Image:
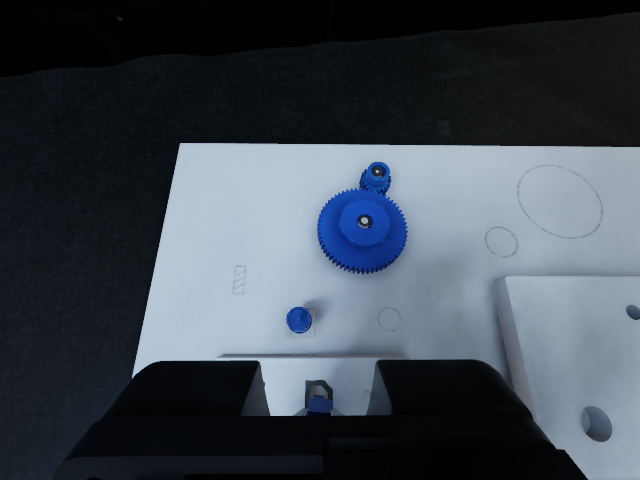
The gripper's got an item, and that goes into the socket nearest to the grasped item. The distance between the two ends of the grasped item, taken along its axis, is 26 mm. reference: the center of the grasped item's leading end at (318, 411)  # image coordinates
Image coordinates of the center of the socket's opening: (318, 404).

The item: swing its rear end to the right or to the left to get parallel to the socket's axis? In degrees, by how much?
Hard to tell from this view: somewhere between 21° left and 10° right. I'd look again from closer, or from another side.
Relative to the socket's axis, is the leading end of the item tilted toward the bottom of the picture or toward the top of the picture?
up
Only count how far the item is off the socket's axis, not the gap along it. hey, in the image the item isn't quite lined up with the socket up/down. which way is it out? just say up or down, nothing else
down
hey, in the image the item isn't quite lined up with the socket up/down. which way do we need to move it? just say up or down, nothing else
up
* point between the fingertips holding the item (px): (317, 416)
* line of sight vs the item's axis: 23°
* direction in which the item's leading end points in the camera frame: [0.00, 0.14, 0.99]
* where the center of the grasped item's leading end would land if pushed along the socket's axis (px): (318, 409)
